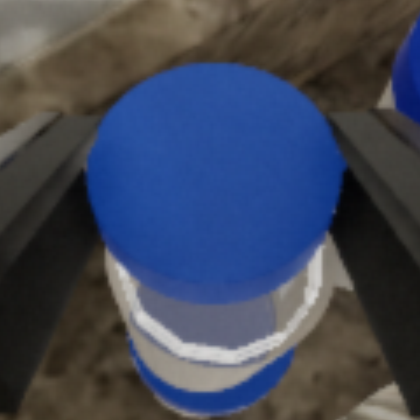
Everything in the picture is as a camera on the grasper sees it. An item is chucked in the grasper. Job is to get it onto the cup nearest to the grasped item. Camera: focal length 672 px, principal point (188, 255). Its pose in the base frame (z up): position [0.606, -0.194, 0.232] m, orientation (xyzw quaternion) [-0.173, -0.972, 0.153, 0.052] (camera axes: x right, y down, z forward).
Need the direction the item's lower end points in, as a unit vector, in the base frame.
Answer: [-0.04, 0.11, -0.99]

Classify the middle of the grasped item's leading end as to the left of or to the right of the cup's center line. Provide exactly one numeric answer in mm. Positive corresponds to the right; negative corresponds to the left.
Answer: -4.4

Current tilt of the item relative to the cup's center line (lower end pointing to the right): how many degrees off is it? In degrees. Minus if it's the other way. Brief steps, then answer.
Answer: Lower end at (212, 191)
10 mm back along its center line: (213, 164)
If it were straight, that would be at (217, 168)
The difference has a component of 5.4 px to the left
At about 5.65 px/mm, that's 5.4 / 5.65 = 1.0 mm
Its rear end leans asin(1.0 / 10) = 6° that way, so its lower end points to the right
Answer: 6

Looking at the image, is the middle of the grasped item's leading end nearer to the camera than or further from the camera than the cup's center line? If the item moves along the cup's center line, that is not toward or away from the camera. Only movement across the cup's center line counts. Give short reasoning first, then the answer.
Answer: Lower end at (212, 191), cup at (221, 254)
Gap along the axis ≈ 3.3 mm
Pushed straight on, it lands at (211, 198)
Its miss has a component of 52.1 px further from the camera
Scale that way ≈ 4.83 px/mm
Offset = 52.1 / 4.83 = 10.8 mm
Answer: Further

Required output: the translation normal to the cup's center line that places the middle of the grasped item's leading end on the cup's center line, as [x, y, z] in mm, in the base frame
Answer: [2.4, 11.4, 0.0]

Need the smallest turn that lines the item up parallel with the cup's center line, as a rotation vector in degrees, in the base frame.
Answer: [-6, -2, 0]
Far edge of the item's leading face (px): (237, 95)
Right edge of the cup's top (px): (323, 279)
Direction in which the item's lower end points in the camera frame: [0.03, 0.40, 0.92]
